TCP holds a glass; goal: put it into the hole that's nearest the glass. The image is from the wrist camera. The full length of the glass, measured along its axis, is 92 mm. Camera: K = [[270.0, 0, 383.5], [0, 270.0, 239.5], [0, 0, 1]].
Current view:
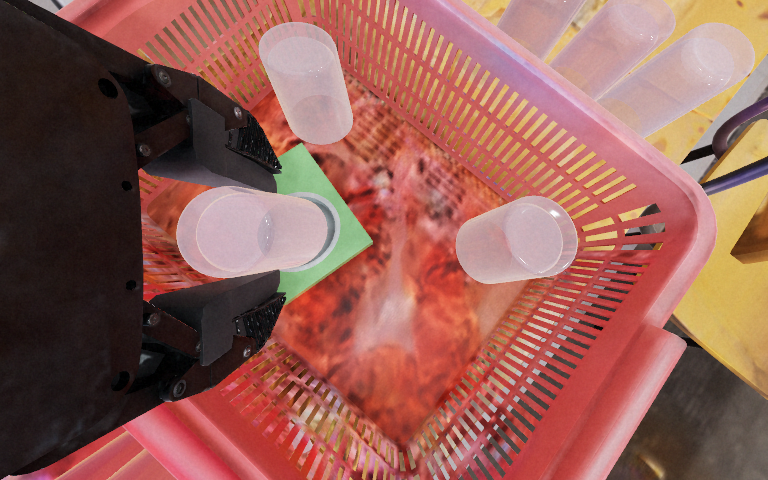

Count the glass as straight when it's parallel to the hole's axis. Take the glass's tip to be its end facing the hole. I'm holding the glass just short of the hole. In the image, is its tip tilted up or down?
Up
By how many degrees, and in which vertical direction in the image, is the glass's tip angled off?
10° up
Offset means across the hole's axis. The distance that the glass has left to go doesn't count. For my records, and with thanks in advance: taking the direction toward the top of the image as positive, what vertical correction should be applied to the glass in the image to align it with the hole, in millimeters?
+3.1 mm
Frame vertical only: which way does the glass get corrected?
Toward the top
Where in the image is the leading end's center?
[291, 232]
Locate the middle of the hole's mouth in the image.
[297, 231]
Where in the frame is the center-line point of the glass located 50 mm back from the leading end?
[261, 233]
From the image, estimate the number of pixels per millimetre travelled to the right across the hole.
1.1
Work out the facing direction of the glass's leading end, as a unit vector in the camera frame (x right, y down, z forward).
[0.06, -0.03, 1.00]
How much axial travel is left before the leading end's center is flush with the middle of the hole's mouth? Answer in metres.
Hard to tell from this far: roughly 0.0000 to 0.0120 m. A closer look would settle it.
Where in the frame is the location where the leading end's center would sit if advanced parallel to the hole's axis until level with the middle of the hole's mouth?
[294, 234]
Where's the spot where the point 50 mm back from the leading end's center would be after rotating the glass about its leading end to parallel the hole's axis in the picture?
[269, 220]
